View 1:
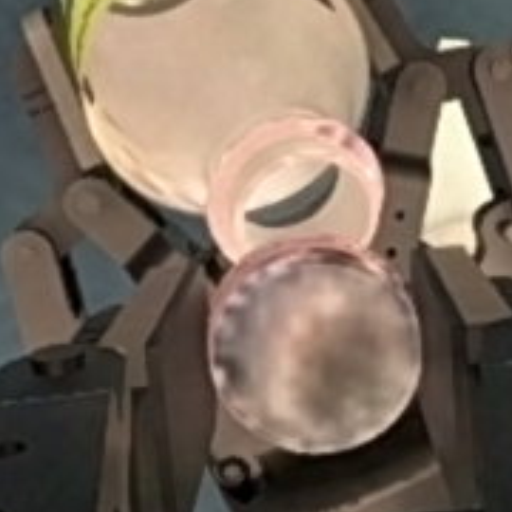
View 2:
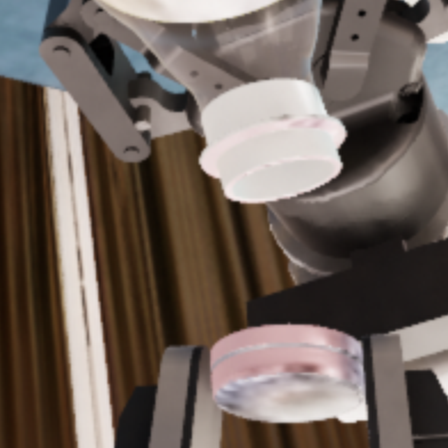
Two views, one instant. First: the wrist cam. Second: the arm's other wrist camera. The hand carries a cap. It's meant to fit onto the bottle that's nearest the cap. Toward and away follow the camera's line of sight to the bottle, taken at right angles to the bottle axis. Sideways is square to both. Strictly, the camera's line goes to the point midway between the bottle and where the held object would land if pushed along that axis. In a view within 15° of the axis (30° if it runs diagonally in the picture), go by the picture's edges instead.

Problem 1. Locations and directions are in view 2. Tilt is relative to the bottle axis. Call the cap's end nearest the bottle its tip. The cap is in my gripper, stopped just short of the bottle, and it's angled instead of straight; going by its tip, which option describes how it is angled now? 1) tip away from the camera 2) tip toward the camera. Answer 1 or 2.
1

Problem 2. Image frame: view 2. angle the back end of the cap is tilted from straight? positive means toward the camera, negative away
+16°

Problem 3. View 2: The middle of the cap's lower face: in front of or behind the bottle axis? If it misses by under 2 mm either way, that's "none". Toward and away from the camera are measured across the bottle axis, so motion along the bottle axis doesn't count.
none

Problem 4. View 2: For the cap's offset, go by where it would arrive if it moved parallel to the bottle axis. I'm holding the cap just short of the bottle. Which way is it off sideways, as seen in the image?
Left.

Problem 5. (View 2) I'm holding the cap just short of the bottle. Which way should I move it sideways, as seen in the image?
Right.

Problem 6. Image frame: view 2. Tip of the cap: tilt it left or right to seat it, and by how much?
Left by 12°

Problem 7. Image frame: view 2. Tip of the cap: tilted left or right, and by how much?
Right by 12°
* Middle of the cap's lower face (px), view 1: (311, 333)
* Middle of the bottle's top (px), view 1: (307, 220)
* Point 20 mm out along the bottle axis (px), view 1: (337, 281)
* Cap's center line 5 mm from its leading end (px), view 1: (311, 345)
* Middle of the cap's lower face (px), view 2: (287, 354)
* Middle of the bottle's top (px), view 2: (284, 181)
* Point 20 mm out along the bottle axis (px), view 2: (307, 276)
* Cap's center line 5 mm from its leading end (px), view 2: (287, 382)
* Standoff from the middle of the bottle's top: 33.1 mm
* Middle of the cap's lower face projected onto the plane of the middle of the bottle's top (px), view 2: (250, 188)
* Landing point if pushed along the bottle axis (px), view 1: (266, 221)

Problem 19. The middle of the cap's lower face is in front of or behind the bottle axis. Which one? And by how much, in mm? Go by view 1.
In front, 3.0 mm

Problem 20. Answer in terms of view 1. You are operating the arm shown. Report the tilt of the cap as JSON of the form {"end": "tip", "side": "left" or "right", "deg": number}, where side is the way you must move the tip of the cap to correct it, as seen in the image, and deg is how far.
{"end": "tip", "side": "left", "deg": 6}

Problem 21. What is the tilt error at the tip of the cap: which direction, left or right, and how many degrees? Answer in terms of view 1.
Right, 6°
